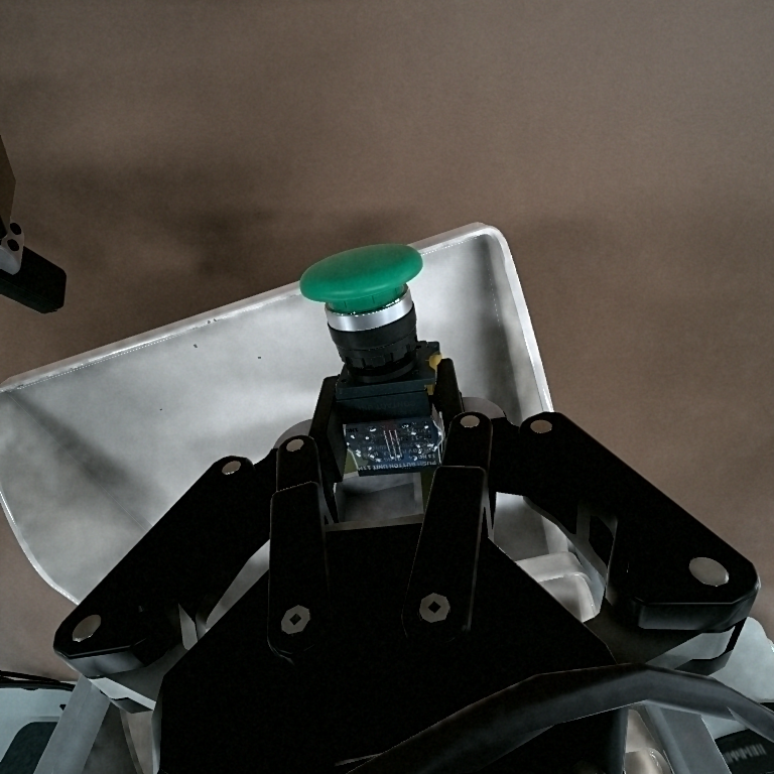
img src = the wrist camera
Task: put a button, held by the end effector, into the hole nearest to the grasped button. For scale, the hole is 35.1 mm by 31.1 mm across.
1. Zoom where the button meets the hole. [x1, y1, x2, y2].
[50, 90, 520, 560]
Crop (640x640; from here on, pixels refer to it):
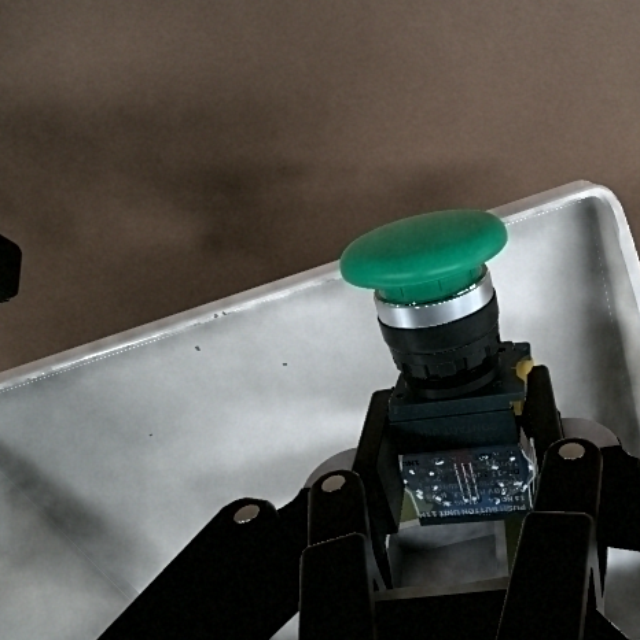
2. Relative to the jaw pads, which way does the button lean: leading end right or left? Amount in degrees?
0 degrees
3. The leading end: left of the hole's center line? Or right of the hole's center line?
right
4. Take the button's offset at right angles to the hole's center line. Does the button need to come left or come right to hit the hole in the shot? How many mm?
Left, 20.0 mm
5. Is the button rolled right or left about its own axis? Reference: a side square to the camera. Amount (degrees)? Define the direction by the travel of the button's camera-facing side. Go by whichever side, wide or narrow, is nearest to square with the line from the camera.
left, 13 degrees
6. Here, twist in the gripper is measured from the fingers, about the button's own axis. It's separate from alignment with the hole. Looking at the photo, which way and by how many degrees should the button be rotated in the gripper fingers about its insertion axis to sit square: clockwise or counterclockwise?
counterclockwise, 5°
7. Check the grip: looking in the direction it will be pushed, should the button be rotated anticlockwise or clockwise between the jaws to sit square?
It should be rotated anticlockwise between the jaws.
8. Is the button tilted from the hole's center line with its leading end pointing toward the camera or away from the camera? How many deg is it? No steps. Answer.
toward, 1 degree
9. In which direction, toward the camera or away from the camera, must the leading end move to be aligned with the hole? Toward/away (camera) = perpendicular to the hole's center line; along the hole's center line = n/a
toward
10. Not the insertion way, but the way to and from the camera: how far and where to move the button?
5.7 mm closer to the camera
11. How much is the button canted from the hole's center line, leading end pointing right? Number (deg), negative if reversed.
-8
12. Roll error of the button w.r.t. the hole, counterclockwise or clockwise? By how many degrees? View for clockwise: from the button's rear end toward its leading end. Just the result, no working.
clockwise, 5 degrees
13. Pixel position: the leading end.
(480, 488)
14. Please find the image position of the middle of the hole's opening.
(439, 557)
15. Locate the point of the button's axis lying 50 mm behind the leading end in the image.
(444, 339)
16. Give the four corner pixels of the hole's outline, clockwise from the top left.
(389, 531), (493, 506), (498, 587), (379, 613)
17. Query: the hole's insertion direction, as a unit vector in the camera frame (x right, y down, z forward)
[0.33, 0.77, 0.54]
